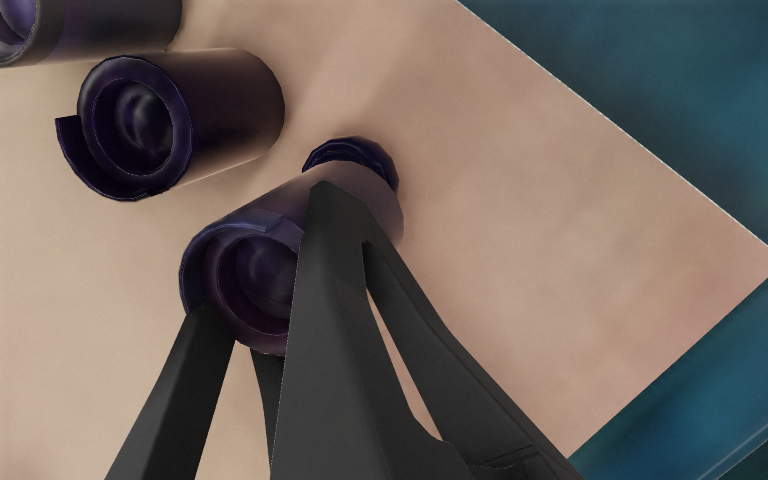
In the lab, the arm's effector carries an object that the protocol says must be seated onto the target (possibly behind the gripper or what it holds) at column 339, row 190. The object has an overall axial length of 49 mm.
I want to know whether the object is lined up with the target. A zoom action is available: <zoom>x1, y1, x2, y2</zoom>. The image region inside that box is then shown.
<zoom>210, 110, 440, 340</zoom>
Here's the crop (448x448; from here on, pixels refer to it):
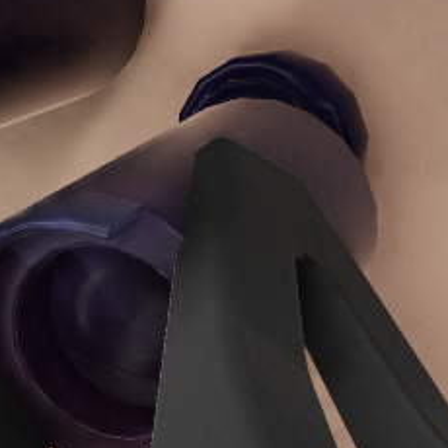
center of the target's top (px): [252, 157]
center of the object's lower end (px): [265, 214]
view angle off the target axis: 26 degrees
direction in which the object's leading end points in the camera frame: [0.31, -0.32, 0.89]
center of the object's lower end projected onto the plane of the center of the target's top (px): [275, 206]
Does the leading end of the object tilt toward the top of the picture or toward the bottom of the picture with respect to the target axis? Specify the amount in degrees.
up, 2 degrees
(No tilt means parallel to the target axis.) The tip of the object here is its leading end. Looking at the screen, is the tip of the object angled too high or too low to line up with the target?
Too high
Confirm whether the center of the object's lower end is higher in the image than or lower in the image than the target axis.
lower
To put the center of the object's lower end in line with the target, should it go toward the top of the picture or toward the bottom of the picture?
up
